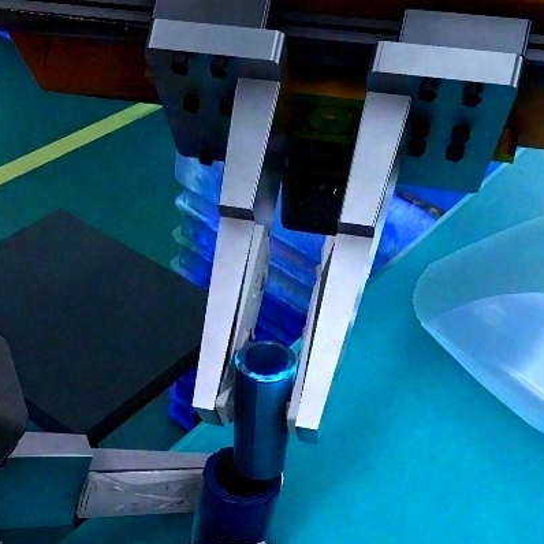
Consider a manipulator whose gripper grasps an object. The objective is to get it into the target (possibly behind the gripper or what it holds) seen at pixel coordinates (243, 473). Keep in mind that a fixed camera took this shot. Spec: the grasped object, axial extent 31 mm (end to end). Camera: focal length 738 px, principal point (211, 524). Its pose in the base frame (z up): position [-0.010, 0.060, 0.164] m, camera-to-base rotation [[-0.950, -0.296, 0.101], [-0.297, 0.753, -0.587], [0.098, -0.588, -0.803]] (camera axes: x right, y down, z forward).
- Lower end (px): (260, 460)
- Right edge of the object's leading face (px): (287, 464)
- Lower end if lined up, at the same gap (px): (244, 467)
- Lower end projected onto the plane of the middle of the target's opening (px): (258, 466)
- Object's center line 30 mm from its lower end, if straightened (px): (282, 362)
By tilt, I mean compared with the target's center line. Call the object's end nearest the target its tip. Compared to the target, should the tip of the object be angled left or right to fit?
Left.
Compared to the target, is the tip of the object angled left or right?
Right.
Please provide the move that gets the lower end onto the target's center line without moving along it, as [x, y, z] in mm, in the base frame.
[2.9, 3.3, 0.0]
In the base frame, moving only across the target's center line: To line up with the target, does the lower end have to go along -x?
No
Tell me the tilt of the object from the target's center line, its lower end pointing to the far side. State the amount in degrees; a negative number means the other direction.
2
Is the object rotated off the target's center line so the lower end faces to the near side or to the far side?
Far side
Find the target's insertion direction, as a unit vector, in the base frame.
[0.00, 0.00, -1.00]
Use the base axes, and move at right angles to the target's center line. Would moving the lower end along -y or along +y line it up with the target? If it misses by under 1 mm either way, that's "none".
+y
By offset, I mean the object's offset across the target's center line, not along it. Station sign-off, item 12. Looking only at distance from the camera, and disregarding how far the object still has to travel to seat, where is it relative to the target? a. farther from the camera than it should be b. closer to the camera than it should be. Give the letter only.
a
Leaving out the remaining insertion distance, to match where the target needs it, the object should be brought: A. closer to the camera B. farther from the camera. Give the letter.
A
